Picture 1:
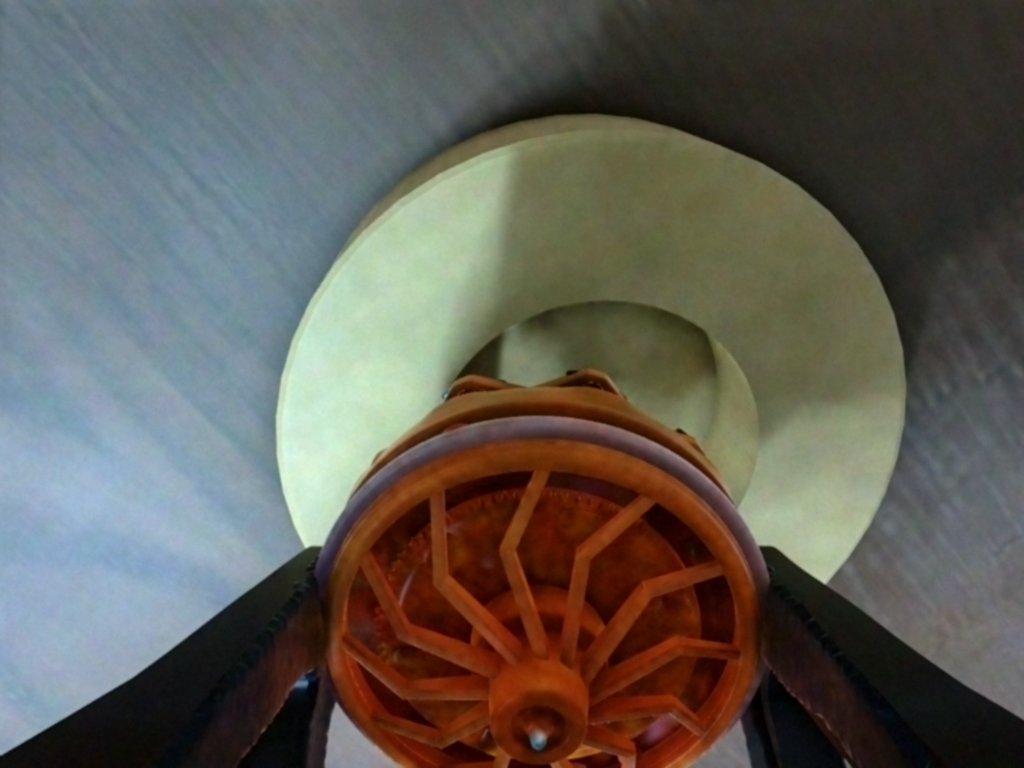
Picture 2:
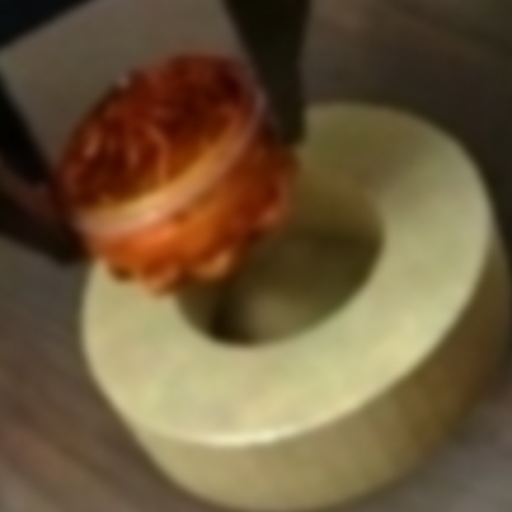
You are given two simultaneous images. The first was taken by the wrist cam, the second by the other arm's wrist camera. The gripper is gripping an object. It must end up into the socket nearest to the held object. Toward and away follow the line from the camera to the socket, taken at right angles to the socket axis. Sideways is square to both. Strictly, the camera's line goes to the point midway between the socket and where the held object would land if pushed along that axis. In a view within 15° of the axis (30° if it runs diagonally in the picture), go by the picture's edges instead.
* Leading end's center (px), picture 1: (539, 532)
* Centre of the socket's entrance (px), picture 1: (596, 458)
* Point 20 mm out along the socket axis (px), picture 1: (618, 528)
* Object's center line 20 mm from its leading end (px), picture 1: (539, 624)
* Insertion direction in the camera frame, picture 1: [-0.06, -0.40, 0.92]
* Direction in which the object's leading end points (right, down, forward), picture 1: [0.04, -0.34, 0.94]
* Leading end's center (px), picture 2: (202, 210)
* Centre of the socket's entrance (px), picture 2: (276, 253)
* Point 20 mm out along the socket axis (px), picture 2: (247, 190)
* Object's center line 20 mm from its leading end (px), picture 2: (160, 142)
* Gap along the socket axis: 20.2 mm
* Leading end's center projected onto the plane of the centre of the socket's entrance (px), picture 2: (234, 273)
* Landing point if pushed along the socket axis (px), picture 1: (528, 461)
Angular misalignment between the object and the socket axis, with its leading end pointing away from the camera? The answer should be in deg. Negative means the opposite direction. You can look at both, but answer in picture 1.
5
